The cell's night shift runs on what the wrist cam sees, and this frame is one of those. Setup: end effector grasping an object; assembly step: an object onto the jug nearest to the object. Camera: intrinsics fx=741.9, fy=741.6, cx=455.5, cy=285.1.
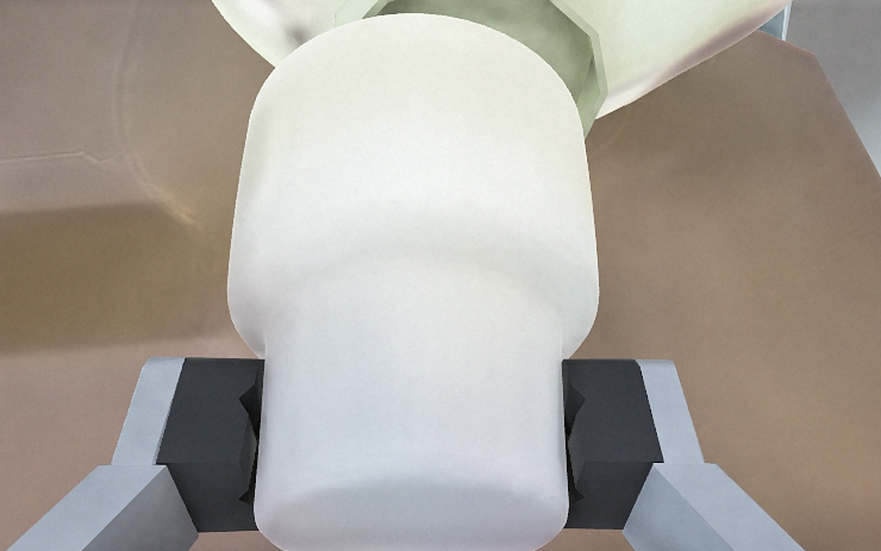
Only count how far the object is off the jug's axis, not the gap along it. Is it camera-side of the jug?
No.

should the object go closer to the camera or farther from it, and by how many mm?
closer to the camera, 2 mm

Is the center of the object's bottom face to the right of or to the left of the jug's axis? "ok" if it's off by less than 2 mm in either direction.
left

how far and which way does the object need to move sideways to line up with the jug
10 mm right

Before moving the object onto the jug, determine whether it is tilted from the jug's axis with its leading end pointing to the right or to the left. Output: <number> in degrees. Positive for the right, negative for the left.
+2

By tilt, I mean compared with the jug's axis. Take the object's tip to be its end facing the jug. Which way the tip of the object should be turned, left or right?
It should be turned to the left.
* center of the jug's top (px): (467, 101)
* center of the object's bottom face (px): (417, 152)
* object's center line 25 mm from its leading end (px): (415, 264)
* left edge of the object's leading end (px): (255, 158)
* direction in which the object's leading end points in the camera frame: [-0.02, -0.81, 0.59]
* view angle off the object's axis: 44°
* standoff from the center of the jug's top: 10 mm
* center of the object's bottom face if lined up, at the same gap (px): (471, 139)
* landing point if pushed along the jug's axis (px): (416, 114)
